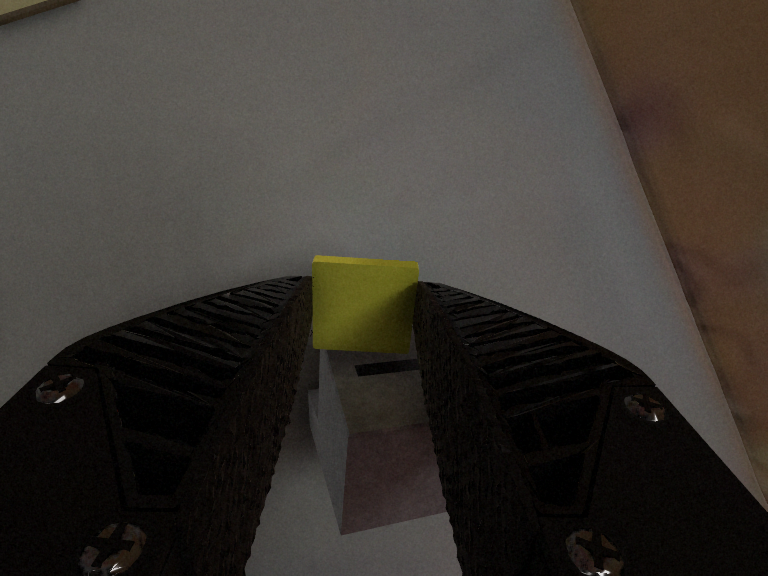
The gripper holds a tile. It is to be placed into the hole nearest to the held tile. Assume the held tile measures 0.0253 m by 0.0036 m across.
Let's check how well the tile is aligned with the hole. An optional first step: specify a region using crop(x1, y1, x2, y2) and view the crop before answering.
crop(150, 180, 480, 510)
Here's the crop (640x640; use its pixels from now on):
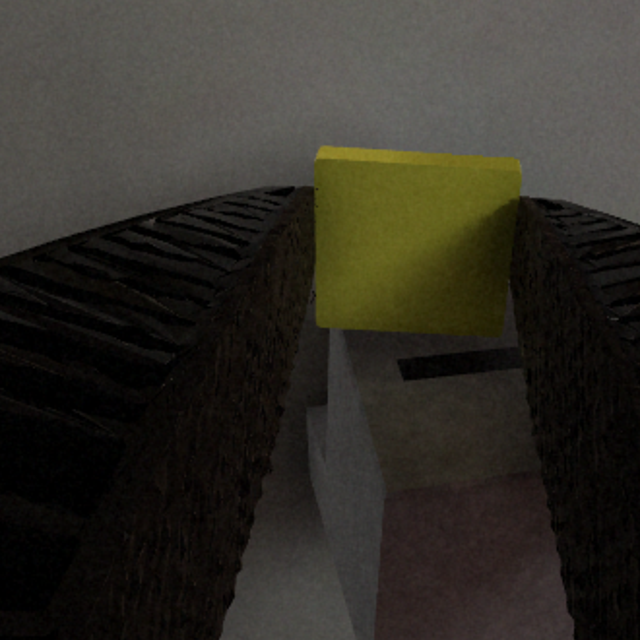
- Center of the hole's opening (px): (488, 360)
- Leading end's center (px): (409, 324)
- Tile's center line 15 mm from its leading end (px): (415, 230)
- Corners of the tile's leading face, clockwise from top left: (319, 311), (500, 321), (502, 337), (315, 327)
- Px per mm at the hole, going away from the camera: 4.2
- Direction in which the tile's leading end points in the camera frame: [-0.07, 0.88, 0.48]
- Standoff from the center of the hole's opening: 0.007 m
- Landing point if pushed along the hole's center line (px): (406, 367)

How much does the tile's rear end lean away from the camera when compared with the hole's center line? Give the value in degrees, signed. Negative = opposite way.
-1

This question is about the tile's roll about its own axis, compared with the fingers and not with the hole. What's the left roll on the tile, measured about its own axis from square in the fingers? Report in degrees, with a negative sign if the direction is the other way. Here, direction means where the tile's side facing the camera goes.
1

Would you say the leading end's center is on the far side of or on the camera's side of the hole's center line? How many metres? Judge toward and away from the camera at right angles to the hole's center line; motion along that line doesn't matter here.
0.004 m to the camera's side

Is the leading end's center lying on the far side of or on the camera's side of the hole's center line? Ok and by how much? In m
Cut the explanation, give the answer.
0.004 m to the camera's side

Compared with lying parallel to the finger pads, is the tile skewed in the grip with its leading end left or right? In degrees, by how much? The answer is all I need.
0°

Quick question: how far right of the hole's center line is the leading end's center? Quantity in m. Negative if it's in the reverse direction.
-0.012

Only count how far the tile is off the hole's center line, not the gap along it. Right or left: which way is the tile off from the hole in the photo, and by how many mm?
Left, 12 mm

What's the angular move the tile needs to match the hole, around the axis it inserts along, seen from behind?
16 degrees counterclockwise
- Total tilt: 2°
